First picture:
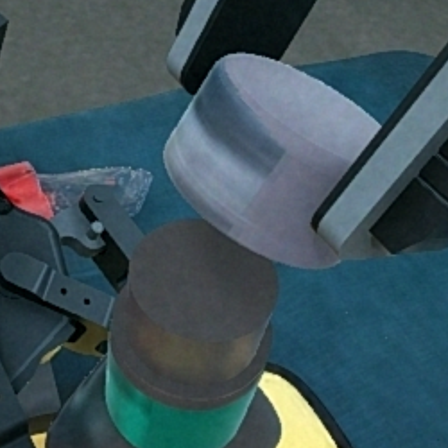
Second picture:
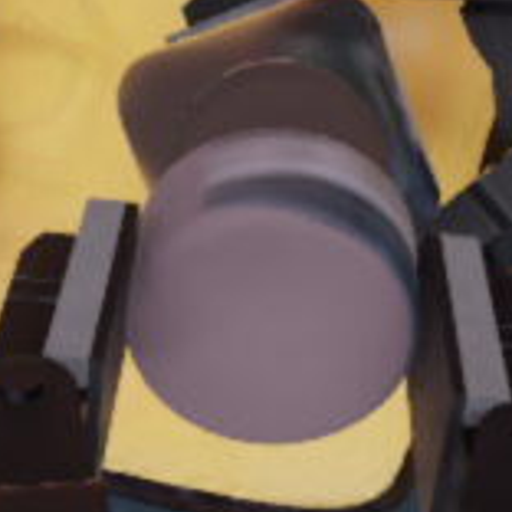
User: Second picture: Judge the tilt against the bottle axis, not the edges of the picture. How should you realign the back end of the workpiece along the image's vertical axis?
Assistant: Tilt it up
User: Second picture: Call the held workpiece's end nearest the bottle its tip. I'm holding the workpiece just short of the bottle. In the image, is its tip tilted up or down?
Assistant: Up
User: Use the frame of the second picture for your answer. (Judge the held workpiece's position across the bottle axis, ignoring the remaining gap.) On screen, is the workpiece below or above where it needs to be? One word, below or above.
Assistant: below
